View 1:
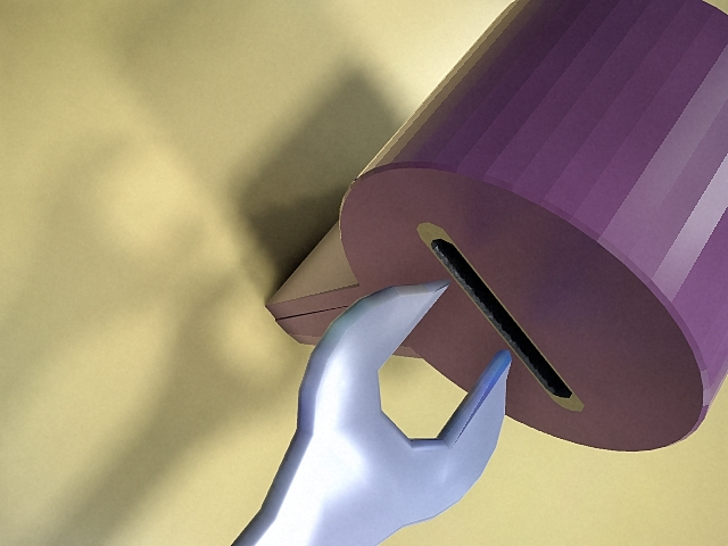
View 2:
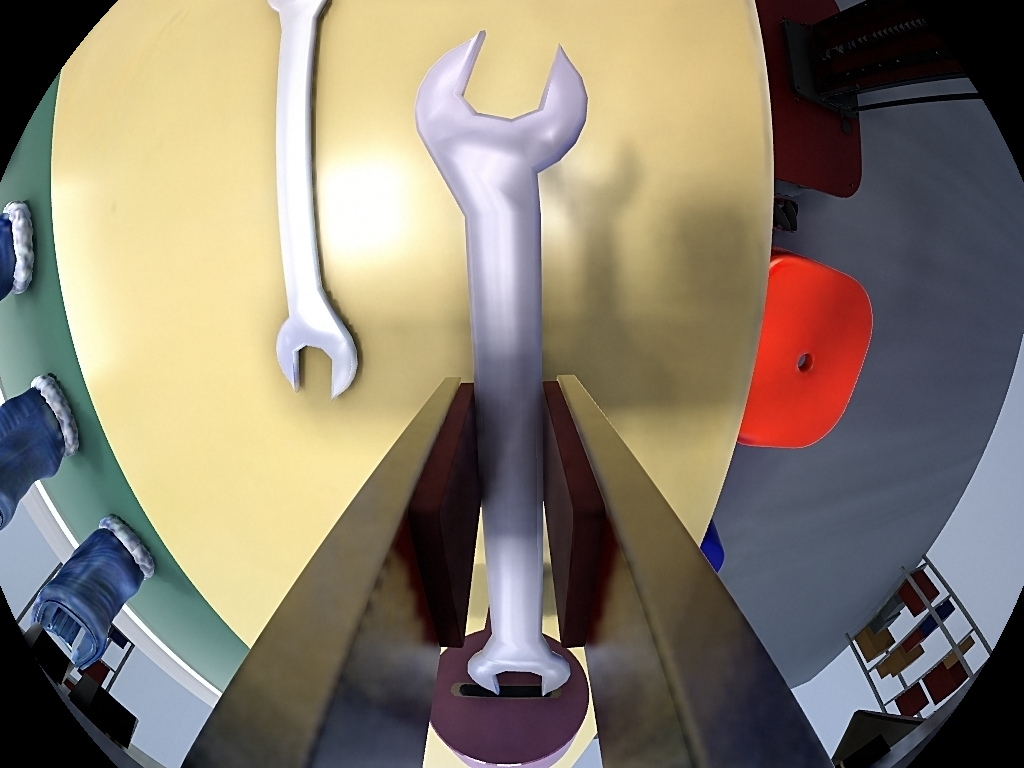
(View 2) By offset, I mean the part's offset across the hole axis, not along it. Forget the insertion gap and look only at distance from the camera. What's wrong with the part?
Too close to the camera.
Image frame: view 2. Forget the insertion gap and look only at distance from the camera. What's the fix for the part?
Move it away from the camera.
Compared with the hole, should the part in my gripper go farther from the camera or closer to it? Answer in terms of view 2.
It should go farther from the camera.
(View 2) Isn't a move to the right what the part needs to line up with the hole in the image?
No
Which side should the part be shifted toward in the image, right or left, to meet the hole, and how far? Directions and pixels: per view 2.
Left, 4.8 mm
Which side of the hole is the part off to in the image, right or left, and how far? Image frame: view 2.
Right, 4.8 mm
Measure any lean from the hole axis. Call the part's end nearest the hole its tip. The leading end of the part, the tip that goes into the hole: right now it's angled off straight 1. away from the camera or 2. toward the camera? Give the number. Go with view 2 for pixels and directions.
2
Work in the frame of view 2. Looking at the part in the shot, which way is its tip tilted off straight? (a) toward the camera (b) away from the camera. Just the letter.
a
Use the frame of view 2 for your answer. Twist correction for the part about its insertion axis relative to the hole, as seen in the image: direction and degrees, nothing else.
counterclockwise 3°
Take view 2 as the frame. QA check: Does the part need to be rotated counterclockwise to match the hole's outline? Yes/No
Yes
